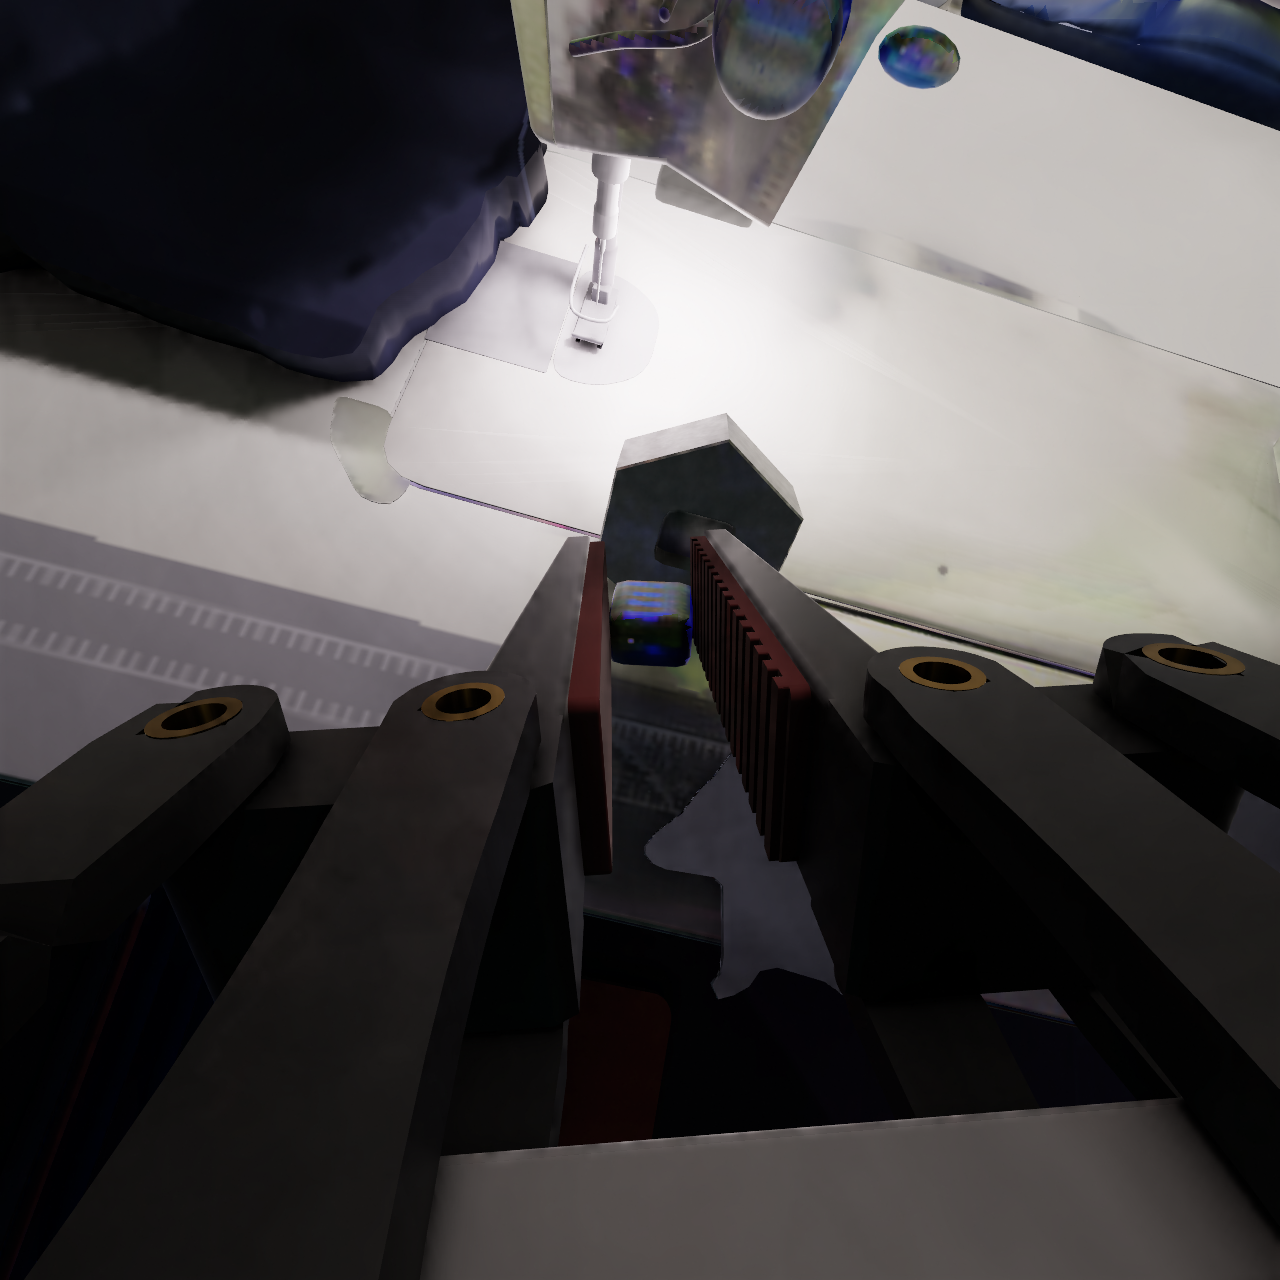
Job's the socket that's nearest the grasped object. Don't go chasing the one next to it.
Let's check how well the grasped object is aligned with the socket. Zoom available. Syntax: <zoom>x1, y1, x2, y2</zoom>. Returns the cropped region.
<zoom>510, 430, 800, 720</zoom>
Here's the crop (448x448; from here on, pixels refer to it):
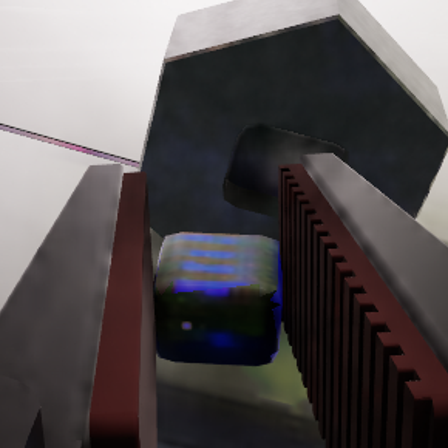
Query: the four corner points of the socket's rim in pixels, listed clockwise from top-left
(242,118), (355,148), (324,230), (217,202)
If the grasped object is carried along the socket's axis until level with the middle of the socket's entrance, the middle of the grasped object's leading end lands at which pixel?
(237,137)
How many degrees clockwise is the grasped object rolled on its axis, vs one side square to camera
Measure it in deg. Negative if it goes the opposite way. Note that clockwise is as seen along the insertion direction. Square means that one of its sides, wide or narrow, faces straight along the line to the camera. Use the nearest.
-4.9
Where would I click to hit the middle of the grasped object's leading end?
(221,270)
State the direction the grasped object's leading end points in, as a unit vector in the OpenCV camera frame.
[0.08, -0.61, 0.79]
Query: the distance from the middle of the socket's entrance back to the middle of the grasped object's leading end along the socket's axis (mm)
44.1
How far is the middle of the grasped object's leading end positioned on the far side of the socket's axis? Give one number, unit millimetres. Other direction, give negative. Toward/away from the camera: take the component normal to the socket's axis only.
-7.1
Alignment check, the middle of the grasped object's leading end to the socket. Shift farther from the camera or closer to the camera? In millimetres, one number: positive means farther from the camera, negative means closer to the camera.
+7.1
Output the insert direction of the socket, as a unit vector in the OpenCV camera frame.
[0.08, -0.59, 0.80]
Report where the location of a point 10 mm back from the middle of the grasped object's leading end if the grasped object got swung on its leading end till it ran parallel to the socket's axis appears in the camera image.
(217,310)
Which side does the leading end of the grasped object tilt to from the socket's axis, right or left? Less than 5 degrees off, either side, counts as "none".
none
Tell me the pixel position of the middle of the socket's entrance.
(284,176)
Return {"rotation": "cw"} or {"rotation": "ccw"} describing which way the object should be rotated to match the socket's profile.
{"rotation": "cw"}
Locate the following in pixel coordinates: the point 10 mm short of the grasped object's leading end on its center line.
(217,312)
